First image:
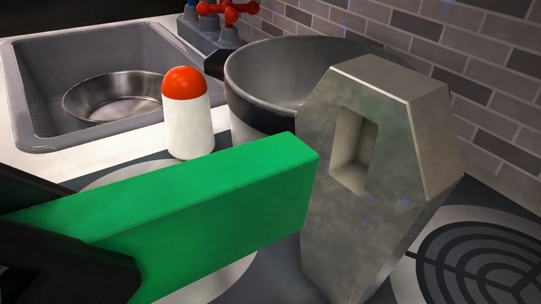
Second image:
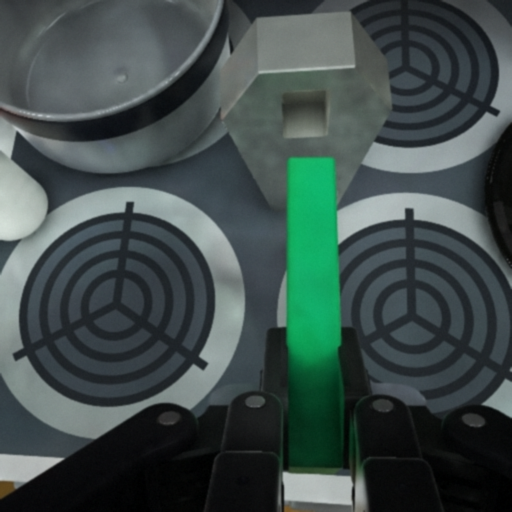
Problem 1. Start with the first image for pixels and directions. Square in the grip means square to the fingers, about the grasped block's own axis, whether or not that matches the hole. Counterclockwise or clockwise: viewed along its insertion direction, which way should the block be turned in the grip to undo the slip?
It should be turned counterclockwise in the grip.
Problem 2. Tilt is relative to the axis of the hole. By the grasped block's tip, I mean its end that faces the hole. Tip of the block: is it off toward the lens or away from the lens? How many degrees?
Away from the lens, 2°
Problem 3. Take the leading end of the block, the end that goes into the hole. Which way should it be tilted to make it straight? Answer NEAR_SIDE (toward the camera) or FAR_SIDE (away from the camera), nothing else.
NEAR_SIDE
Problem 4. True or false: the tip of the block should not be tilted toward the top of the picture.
False
